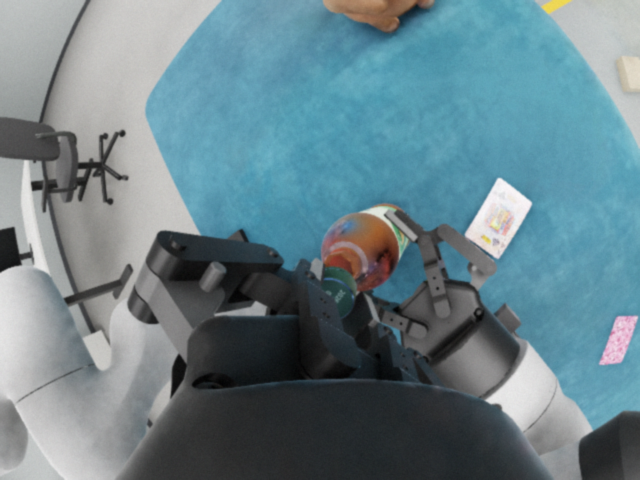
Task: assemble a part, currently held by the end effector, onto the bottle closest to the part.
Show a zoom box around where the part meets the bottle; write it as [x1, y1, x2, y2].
[290, 240, 390, 340]
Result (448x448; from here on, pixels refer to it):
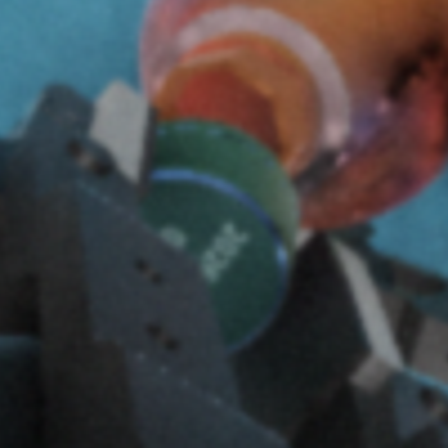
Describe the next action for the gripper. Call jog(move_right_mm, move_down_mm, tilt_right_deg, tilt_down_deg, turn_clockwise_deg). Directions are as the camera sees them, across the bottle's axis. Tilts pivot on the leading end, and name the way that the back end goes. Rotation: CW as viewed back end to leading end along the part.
jog(-2.1, -6.7, -12, -6, 0)
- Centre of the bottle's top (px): (216, 134)
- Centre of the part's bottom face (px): (194, 213)
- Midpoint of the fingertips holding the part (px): (190, 243)
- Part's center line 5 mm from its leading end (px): (189, 230)
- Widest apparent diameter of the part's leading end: 209 px
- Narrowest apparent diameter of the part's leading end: 183 px
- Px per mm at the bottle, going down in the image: 6.5
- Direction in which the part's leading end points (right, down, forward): [0.17, -0.30, 0.94]
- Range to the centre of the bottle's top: 18.0 cm
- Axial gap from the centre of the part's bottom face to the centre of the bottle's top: 14.9 mm
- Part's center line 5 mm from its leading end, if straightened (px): (181, 226)
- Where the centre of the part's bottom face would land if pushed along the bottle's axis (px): (229, 179)
